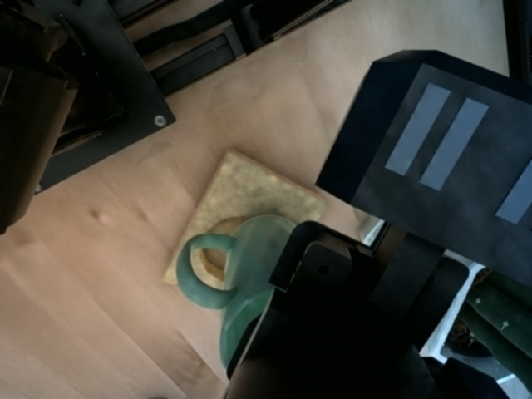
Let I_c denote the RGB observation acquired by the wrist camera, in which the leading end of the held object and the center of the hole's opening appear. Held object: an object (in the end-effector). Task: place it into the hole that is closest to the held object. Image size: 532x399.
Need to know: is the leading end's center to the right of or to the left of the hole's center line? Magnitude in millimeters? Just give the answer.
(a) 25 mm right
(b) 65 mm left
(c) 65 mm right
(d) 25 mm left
a
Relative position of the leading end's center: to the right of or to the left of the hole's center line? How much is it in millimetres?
right, 25 mm
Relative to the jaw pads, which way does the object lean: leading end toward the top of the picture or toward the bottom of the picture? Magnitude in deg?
up, 3.0 deg
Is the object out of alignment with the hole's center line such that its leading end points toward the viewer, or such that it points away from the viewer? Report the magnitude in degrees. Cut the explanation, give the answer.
toward, 0.8 deg
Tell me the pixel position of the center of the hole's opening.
(239, 251)
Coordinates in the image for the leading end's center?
(265, 248)
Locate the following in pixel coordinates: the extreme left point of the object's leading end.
(228, 256)
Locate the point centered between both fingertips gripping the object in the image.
(321, 265)
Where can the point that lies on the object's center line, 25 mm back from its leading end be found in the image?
(270, 264)
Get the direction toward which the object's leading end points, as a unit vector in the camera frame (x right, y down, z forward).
[-0.16, -0.36, 0.92]
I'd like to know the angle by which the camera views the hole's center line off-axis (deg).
31.4 deg
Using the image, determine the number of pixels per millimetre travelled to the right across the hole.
1.1
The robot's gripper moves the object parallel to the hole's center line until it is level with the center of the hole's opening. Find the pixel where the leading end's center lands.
(264, 243)
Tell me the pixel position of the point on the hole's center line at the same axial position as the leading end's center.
(239, 256)
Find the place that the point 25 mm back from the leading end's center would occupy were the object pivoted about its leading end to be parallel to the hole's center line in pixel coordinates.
(270, 264)
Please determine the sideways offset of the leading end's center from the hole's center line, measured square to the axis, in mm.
25 mm
